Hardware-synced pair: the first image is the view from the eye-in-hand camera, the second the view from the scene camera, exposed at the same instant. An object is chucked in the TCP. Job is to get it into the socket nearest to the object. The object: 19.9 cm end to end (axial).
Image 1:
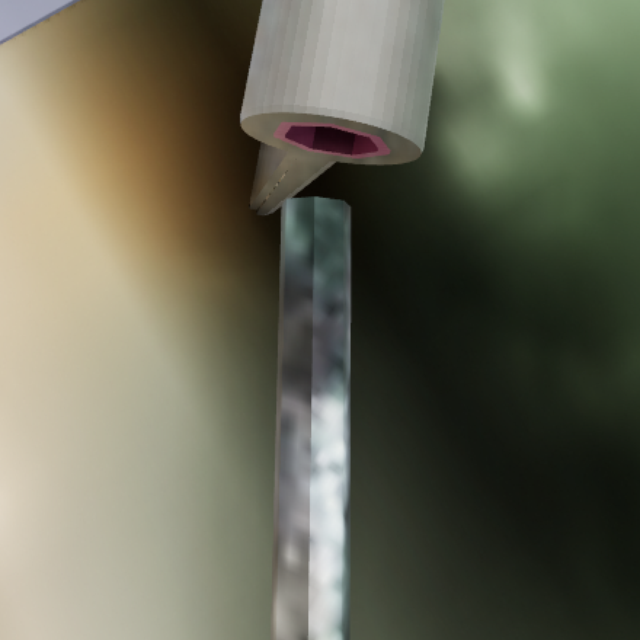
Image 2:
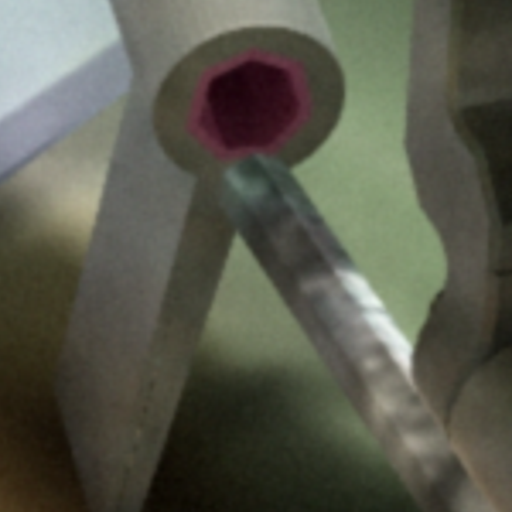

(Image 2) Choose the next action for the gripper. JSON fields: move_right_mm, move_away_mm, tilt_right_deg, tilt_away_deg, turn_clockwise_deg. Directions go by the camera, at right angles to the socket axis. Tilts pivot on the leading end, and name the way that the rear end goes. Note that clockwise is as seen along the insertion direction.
{"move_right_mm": 1.9, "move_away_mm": -3.9, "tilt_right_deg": -8, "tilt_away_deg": -3, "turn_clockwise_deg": 0}
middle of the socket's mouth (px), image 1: (330, 140)
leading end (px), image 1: (316, 203)
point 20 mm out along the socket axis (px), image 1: (292, 368)
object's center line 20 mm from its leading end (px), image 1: (311, 431)
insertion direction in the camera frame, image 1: [0.15, -0.95, 0.28]
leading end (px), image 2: (252, 183)
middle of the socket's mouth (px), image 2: (249, 105)
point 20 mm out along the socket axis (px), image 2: (302, 254)
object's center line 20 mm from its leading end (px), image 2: (340, 331)
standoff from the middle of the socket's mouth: 5 mm
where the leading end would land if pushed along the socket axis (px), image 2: (239, 147)
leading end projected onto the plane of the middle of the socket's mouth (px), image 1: (325, 150)

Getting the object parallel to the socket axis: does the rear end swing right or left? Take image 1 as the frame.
left

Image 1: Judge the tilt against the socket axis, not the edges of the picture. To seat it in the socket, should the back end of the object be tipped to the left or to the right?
left
